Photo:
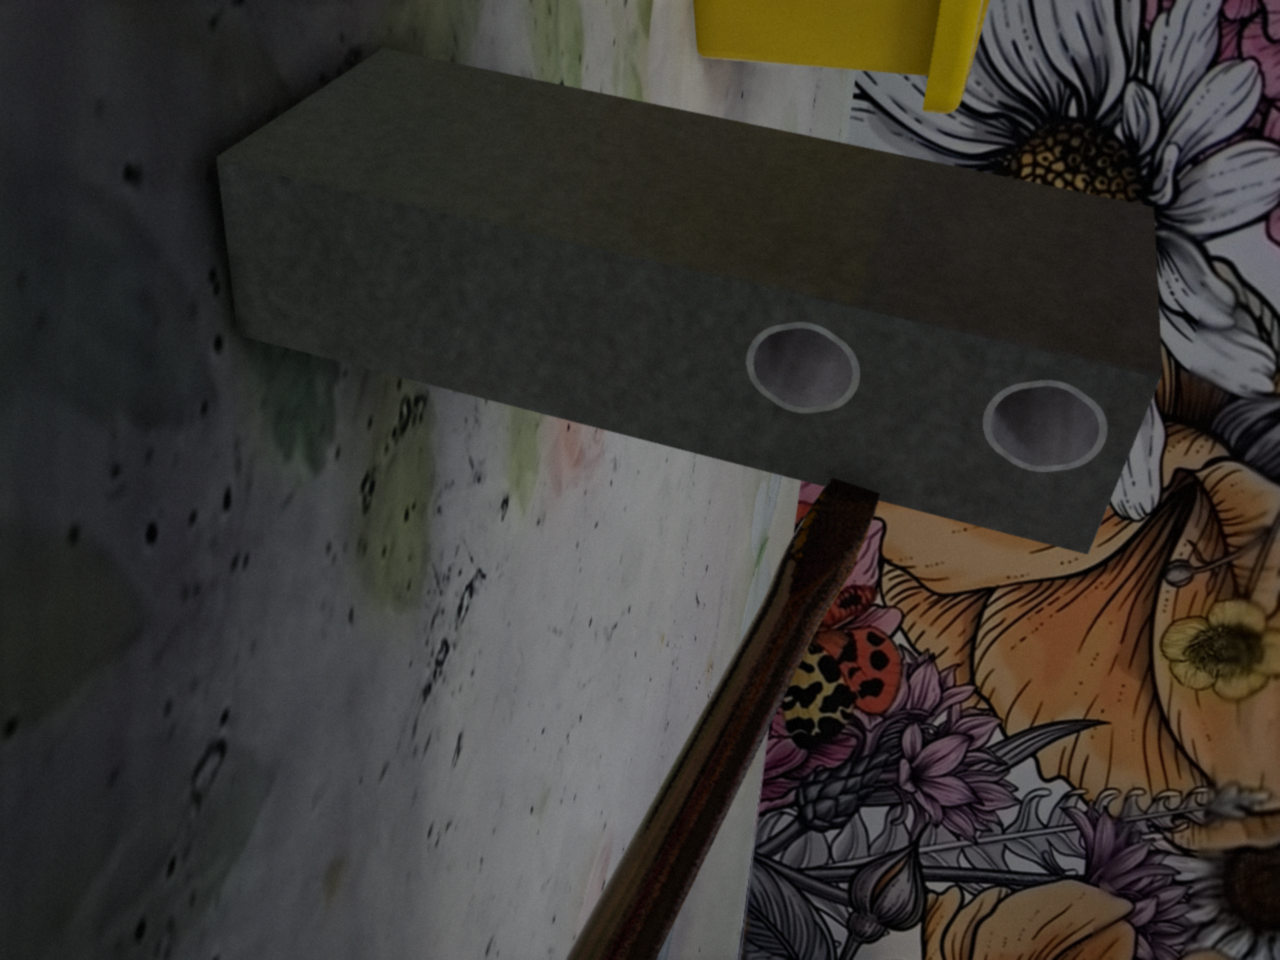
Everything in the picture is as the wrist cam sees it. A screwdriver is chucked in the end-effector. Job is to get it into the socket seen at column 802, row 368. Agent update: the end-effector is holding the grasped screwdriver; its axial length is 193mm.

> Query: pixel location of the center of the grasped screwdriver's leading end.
[855, 488]

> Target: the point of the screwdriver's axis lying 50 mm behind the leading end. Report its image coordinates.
[651, 882]

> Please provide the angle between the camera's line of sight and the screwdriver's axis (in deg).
38 degrees

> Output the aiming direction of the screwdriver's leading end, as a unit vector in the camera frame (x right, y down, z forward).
[0.41, -0.54, 0.73]

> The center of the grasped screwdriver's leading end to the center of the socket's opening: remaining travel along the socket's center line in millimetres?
16.4 mm

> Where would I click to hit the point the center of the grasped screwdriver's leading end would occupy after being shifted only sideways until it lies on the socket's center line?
[770, 450]

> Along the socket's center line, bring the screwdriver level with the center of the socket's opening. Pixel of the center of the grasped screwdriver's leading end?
[880, 403]

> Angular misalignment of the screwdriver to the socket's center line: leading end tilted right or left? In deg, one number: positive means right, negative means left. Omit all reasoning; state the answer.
7

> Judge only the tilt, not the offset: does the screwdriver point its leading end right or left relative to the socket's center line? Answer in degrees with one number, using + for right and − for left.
7

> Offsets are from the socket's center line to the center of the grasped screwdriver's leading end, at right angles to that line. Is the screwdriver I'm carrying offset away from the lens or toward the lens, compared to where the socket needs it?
It's offset away from the lens.

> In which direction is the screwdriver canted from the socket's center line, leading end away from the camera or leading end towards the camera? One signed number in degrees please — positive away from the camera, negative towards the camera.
-1

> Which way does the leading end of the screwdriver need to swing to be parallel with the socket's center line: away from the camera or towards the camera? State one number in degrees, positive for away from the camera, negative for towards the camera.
1

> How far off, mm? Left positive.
-9.1 mm

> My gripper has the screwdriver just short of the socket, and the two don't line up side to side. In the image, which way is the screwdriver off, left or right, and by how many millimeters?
Right, 9.1 mm

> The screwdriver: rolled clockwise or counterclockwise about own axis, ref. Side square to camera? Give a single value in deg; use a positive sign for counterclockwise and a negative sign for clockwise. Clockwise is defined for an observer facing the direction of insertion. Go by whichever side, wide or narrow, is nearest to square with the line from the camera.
11
